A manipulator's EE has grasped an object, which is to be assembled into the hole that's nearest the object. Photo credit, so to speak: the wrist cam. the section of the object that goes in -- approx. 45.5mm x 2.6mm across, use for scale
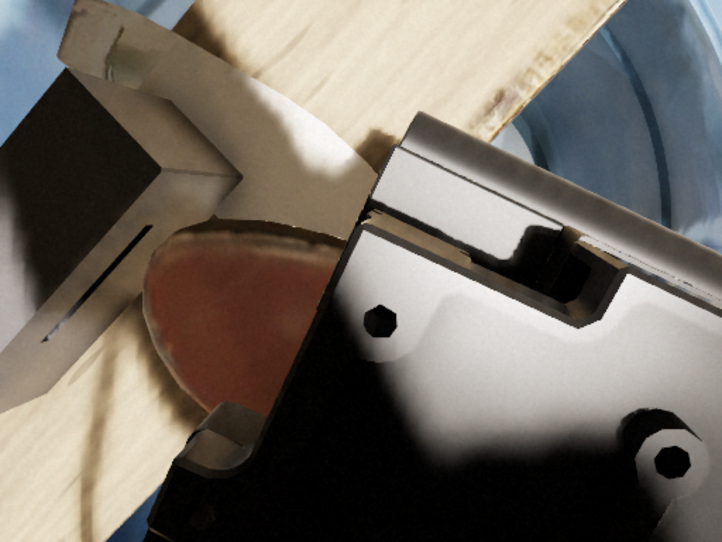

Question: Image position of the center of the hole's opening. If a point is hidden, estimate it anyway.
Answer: (96, 284)

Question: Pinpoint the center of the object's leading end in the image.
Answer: (150, 262)

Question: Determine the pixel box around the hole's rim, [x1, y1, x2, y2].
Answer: [39, 224, 154, 343]

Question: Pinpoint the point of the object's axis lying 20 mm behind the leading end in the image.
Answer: (223, 304)

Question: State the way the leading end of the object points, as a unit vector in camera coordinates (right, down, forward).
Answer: [-0.87, -0.49, 0.13]

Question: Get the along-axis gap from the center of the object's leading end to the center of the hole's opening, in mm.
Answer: 15.1

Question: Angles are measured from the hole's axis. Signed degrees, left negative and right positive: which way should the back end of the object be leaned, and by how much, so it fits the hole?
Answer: -15°

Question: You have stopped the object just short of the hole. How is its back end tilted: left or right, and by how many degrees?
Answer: Right, 15°

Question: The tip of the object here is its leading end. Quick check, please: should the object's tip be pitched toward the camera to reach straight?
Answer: Yes

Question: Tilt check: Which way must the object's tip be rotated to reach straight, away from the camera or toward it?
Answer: The tip must be rotated 8° toward the camera.

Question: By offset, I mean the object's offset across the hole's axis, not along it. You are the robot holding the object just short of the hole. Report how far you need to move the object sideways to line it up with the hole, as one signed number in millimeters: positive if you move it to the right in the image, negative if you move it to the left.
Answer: -13.5 mm

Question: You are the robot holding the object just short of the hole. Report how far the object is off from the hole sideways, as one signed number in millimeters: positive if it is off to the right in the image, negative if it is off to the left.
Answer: +13.5 mm

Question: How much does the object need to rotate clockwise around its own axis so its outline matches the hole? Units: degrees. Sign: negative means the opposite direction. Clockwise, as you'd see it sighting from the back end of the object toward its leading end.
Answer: 1

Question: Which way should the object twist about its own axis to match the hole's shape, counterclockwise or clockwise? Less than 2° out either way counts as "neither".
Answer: neither

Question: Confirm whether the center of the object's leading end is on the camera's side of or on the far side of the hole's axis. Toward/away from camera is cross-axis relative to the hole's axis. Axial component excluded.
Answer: Camera's side

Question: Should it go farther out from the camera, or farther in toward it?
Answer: Farther out from the camera, 36.0 mm.
